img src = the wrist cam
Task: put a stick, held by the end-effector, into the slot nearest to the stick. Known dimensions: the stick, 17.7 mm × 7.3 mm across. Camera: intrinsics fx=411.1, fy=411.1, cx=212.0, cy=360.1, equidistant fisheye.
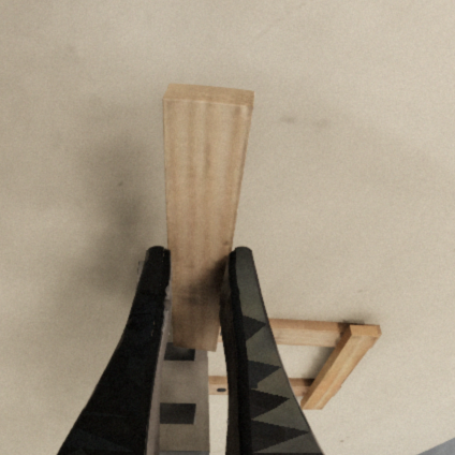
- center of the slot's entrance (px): (173, 351)
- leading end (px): (195, 341)
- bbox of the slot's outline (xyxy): [149, 341, 196, 361]
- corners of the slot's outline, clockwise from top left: (150, 341), (196, 343), (196, 361), (149, 359)
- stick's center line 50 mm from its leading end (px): (199, 267)
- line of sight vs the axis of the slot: 31°
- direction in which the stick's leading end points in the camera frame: [-0.06, 0.41, 0.91]
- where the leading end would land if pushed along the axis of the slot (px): (195, 346)
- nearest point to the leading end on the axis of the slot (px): (173, 346)
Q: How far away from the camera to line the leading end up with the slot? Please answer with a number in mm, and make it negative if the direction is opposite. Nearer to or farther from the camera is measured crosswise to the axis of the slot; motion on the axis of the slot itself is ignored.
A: -3.1
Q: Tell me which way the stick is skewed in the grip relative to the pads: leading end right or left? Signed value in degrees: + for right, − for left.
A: 0
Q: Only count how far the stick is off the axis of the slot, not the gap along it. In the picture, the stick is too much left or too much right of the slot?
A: Too much right
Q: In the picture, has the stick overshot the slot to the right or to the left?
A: It has overshot to the right.
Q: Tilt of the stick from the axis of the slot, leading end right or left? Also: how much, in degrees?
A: right, 1°
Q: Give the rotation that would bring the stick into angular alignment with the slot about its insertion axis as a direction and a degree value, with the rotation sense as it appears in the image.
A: anticlockwise 8 deg
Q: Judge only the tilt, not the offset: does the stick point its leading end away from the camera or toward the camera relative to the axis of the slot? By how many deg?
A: away, 6°
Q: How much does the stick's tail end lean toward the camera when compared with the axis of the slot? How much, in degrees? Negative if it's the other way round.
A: 6
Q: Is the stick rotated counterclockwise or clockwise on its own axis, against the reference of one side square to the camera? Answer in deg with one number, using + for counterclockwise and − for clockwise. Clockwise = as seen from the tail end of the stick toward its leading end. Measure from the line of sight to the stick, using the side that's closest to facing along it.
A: -5
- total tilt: 6°
